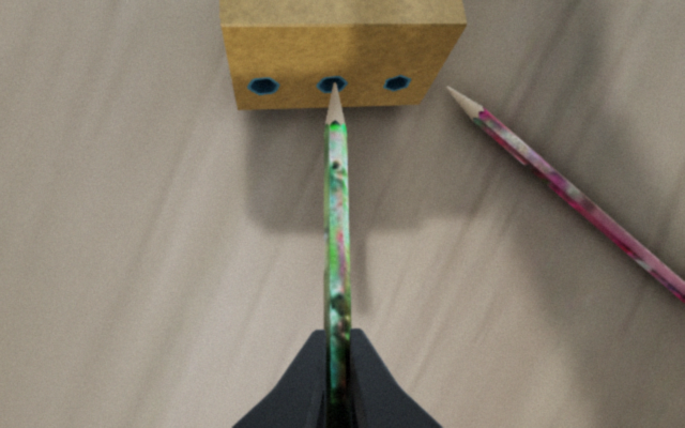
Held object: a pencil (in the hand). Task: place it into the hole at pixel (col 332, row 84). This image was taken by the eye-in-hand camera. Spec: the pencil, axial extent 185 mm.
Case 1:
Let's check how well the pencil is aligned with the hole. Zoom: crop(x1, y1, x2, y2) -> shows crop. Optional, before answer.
crop(280, 10, 430, 160)
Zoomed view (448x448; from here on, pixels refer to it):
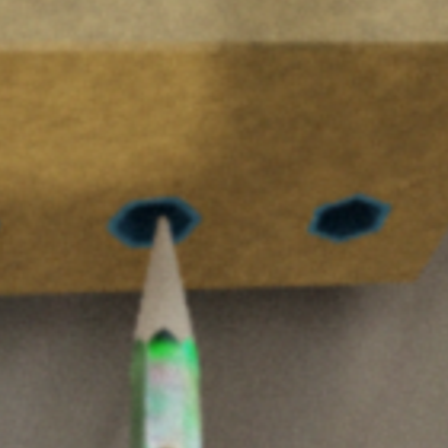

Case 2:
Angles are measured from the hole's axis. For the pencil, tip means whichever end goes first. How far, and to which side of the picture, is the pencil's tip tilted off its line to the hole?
4.8° to the right

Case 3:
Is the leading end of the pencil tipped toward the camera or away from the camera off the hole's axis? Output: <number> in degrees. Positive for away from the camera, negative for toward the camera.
8.8

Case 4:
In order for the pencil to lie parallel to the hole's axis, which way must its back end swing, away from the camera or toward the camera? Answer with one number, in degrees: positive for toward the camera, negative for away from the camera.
-8.8

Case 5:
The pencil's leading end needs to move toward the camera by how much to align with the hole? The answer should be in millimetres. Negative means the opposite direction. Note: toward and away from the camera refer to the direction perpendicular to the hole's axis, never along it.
-9

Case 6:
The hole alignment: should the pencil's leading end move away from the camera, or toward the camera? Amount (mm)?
9 mm away

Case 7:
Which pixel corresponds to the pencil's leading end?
(162, 219)

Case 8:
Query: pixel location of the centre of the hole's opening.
(154, 223)

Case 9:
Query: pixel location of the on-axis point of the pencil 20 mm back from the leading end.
(164, 361)

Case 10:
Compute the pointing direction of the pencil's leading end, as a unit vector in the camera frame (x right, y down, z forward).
[-0.02, -0.92, 0.40]

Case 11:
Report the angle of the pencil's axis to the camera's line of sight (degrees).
49.7

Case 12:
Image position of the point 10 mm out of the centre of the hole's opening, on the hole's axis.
(162, 294)

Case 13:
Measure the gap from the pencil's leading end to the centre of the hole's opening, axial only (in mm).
5

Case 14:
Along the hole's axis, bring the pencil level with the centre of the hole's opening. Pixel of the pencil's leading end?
(157, 180)

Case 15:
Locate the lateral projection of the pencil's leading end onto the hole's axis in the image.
(158, 260)

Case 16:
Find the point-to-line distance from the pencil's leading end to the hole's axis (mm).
9
